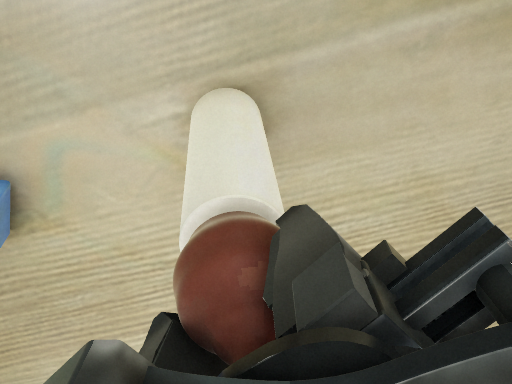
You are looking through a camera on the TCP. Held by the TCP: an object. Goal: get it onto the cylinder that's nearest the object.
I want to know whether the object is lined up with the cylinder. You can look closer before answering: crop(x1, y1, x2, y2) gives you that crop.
crop(130, 174, 340, 384)
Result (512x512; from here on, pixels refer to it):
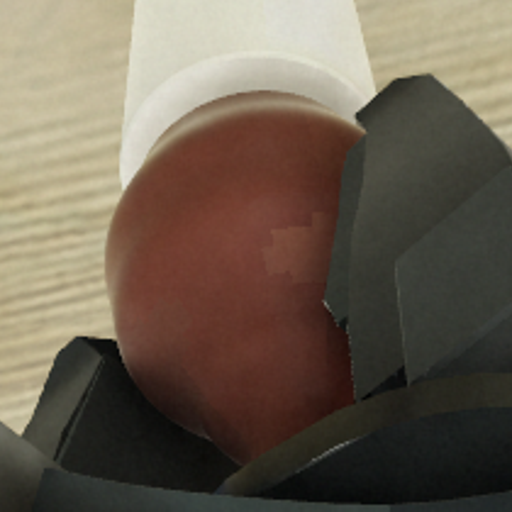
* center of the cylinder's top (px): (256, 173)
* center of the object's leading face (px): (254, 190)
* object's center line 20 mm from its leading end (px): (283, 319)
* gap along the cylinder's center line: 2 mm
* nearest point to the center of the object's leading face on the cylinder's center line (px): (257, 186)
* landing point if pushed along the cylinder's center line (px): (253, 177)
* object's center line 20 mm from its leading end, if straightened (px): (263, 319)
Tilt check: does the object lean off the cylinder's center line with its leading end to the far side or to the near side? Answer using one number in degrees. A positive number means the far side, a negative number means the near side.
-0.8
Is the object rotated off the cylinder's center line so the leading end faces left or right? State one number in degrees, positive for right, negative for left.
-5.3
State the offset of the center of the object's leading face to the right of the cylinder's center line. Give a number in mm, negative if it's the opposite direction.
0
